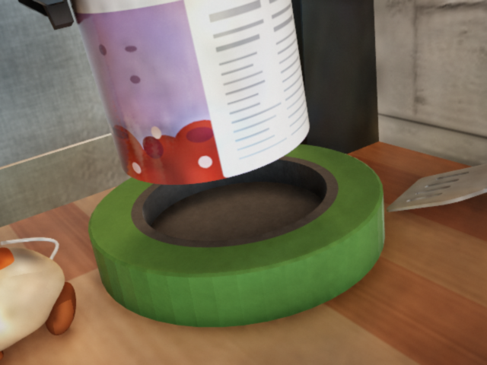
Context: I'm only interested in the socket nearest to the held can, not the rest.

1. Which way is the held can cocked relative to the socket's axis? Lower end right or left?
right
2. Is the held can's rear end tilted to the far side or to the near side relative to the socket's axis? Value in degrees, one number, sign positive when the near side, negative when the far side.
3
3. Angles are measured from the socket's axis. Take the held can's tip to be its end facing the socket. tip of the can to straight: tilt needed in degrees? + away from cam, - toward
-3°
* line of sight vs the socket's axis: 65°
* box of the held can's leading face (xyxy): [120, 104, 309, 185]
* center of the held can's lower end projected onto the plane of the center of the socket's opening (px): x=224, y=204
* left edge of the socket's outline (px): x=142, y=208
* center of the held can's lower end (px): x=214, y=139
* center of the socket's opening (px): x=234, y=193
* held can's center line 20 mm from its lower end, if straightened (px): x=205, y=79
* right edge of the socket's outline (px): x=324, y=179
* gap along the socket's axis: 23.9 mm
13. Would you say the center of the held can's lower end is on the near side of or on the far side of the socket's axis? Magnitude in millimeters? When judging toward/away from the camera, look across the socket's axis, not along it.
7.3 mm to the near side
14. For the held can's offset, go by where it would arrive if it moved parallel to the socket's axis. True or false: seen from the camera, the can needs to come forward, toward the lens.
False
